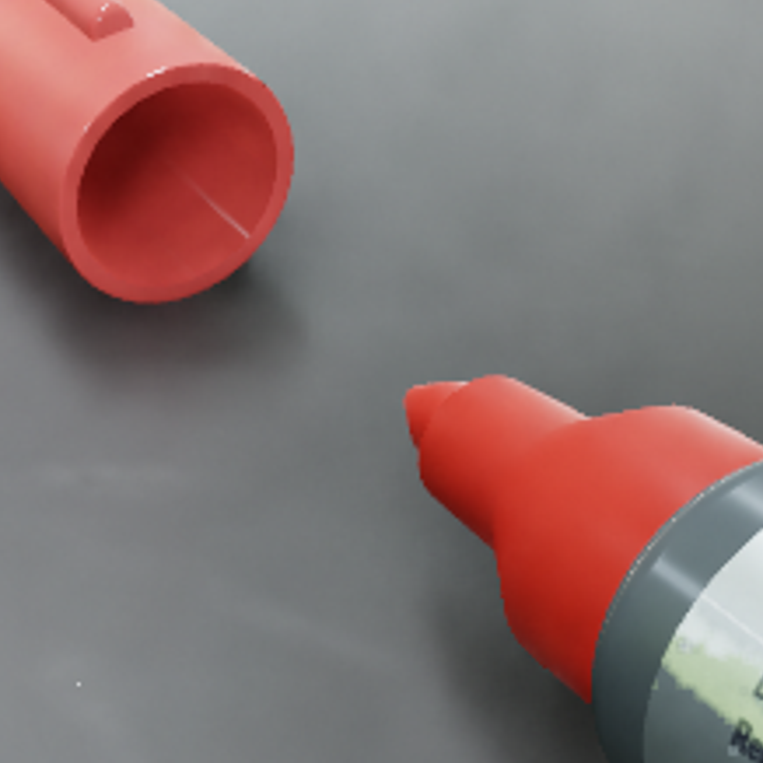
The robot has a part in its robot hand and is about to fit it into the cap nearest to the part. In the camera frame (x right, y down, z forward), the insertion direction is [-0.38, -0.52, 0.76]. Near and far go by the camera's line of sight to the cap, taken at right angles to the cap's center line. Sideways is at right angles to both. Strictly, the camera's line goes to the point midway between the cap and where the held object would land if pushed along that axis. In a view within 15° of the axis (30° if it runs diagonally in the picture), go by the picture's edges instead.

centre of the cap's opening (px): (179, 187)
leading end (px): (412, 397)
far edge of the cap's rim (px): (241, 246)
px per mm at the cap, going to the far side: 11.7
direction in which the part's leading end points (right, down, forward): [-0.39, -0.40, 0.83]
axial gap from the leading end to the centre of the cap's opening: 29.4 mm
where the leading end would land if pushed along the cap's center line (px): (182, 180)
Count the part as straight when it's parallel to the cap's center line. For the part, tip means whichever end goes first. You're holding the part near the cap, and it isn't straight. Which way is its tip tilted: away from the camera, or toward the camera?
away
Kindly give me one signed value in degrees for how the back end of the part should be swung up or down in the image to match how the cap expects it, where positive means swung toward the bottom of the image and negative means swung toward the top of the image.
+6.0°
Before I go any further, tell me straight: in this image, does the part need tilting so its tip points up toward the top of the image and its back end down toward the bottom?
Yes
